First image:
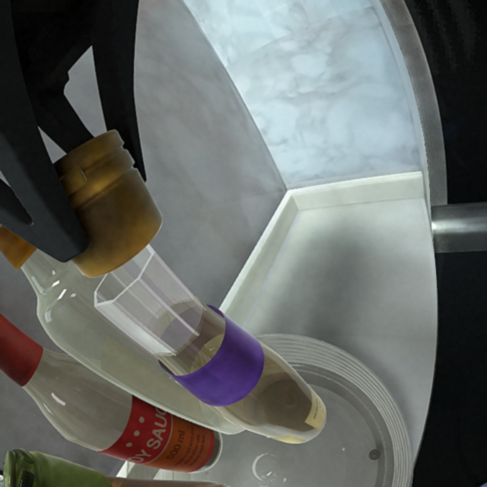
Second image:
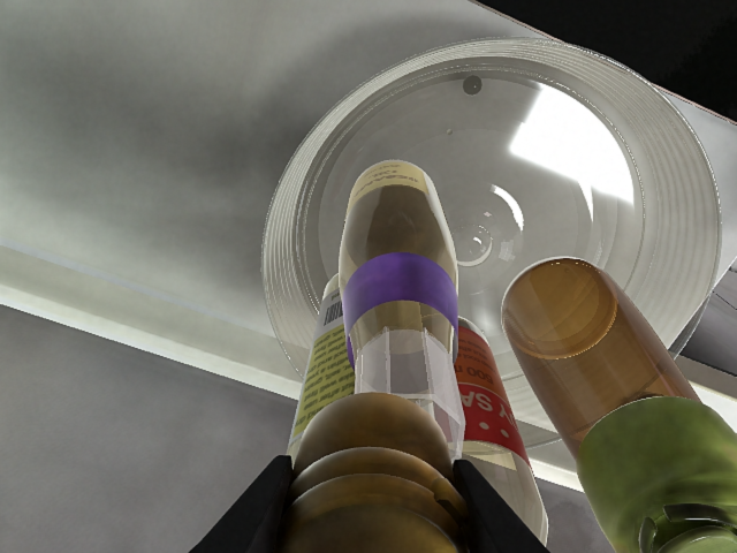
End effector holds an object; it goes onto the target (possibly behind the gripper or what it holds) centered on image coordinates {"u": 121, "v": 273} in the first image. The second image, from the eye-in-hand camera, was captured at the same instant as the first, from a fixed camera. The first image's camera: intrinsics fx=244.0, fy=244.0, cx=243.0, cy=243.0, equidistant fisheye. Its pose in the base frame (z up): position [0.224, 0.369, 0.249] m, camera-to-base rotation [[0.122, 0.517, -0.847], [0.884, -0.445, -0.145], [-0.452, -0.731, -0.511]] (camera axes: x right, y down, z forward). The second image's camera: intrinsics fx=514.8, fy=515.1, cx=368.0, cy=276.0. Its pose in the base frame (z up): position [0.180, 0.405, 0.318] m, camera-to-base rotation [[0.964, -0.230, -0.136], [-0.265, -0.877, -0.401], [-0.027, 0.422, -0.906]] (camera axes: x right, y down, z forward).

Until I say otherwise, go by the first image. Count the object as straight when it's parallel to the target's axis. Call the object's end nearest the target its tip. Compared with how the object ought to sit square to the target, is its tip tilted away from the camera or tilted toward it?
Away from the camera
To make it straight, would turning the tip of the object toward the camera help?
Yes
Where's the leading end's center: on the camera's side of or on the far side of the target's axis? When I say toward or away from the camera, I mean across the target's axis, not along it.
Far side
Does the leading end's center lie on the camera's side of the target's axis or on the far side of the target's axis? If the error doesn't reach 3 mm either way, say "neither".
Far side
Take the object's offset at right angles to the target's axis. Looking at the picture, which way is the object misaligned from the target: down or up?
Up
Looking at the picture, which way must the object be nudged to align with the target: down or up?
Down
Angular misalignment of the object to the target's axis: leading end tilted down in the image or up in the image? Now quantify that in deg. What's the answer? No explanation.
Down, 5°
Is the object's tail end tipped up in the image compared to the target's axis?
Yes
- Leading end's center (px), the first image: (120, 242)
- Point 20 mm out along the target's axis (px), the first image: (81, 227)
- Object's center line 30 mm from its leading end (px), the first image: (73, 165)
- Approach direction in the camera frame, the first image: [0.45, 0.73, 0.51]
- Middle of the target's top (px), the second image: (407, 438)
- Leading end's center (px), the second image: (373, 456)
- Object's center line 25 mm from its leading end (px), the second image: (371, 543)
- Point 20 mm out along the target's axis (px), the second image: (411, 508)
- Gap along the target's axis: 0.7 cm
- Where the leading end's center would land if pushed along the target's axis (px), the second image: (374, 436)
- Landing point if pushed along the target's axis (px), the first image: (133, 256)
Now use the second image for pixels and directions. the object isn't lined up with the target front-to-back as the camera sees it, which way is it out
forward, toward the camera
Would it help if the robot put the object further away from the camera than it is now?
Yes
